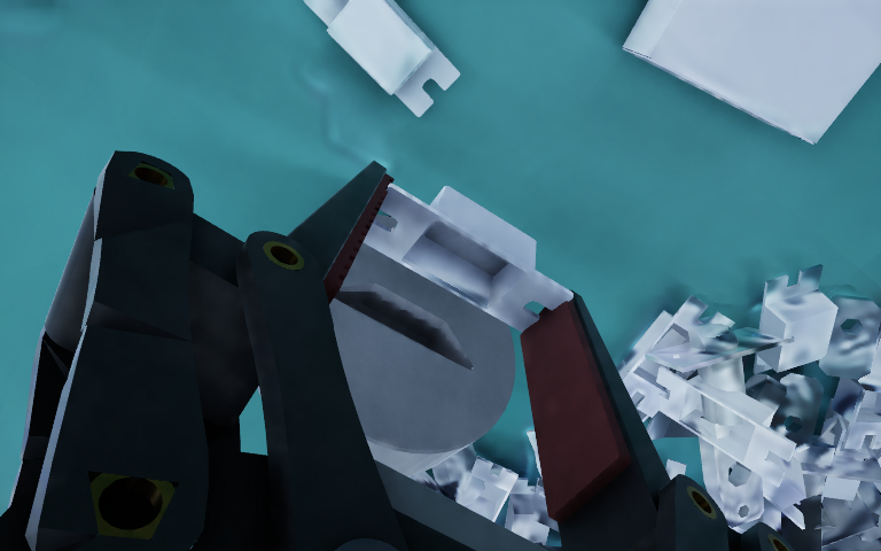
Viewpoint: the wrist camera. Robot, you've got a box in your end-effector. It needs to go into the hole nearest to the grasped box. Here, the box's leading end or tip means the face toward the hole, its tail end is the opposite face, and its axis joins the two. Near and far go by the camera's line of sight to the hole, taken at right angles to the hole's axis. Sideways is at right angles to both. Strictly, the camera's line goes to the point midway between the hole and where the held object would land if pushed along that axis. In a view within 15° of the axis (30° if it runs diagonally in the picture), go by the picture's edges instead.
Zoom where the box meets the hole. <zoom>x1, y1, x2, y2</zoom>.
<zoom>230, 170, 530, 470</zoom>
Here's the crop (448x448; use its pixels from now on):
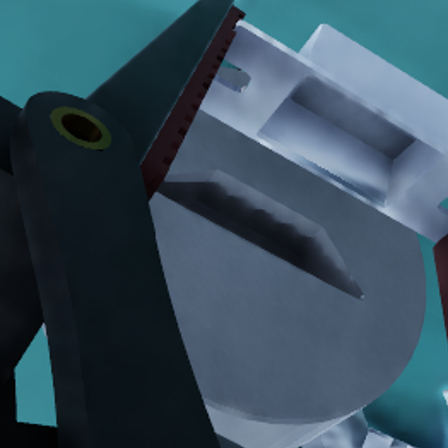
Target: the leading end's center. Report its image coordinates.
[324, 153]
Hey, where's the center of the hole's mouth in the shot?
[264, 221]
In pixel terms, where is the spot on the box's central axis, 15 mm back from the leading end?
[362, 112]
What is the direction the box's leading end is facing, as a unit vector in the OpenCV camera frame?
[-0.49, 0.54, 0.68]
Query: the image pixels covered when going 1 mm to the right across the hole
4.0
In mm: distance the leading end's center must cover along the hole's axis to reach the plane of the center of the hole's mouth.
36.3 mm
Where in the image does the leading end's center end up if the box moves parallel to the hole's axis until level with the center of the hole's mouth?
[248, 236]
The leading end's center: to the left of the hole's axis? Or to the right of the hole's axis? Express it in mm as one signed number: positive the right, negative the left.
-0.4
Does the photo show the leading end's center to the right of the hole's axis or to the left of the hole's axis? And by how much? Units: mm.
0.4 mm left
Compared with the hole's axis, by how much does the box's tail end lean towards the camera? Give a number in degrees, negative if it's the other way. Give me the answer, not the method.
1
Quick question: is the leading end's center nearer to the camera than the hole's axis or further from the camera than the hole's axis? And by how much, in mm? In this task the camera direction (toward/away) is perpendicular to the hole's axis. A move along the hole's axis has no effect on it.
7.1 mm nearer
